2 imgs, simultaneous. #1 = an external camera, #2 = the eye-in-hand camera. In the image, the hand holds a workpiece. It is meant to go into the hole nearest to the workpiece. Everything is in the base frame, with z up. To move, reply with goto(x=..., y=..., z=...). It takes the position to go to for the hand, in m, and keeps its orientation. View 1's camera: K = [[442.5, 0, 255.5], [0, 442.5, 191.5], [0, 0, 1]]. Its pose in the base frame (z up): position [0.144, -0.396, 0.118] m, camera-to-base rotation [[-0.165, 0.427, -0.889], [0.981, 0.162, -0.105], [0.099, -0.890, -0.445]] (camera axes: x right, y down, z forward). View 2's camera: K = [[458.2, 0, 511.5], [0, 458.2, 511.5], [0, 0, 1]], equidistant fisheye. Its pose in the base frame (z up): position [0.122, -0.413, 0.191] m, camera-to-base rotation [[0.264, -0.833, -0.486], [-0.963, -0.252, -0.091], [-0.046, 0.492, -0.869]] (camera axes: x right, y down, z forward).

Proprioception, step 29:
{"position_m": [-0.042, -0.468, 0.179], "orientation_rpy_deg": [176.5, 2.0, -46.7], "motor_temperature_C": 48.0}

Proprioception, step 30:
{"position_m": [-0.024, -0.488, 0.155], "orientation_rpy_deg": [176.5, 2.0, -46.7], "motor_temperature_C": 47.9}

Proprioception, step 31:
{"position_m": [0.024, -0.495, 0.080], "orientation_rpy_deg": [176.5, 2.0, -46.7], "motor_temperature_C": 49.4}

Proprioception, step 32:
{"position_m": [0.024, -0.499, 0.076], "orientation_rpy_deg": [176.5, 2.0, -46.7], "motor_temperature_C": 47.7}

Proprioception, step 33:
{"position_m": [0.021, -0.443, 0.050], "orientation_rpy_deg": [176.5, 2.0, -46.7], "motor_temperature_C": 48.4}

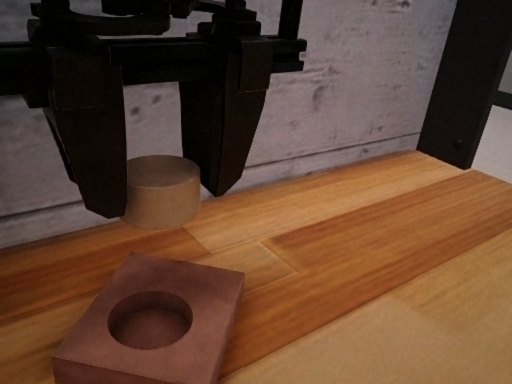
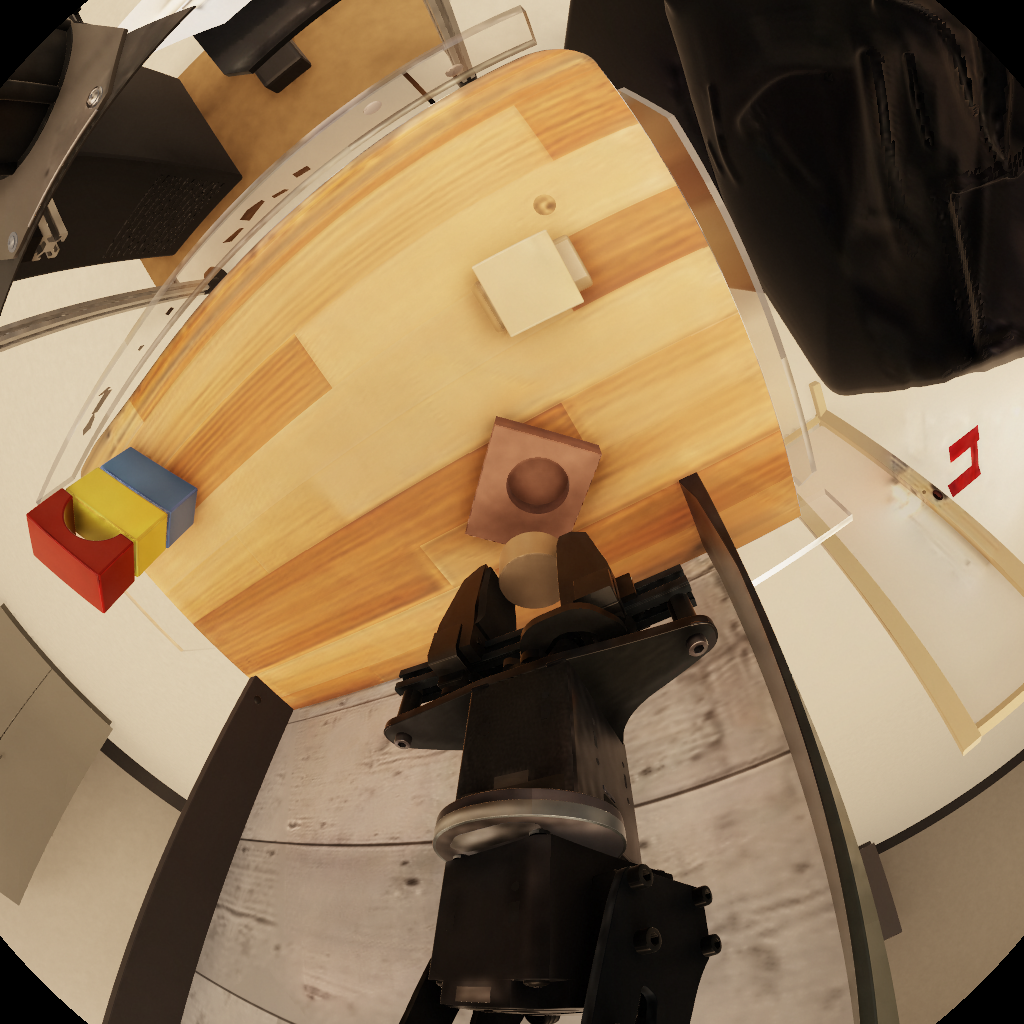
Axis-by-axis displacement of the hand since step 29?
[0.063, 0.025, -0.129]
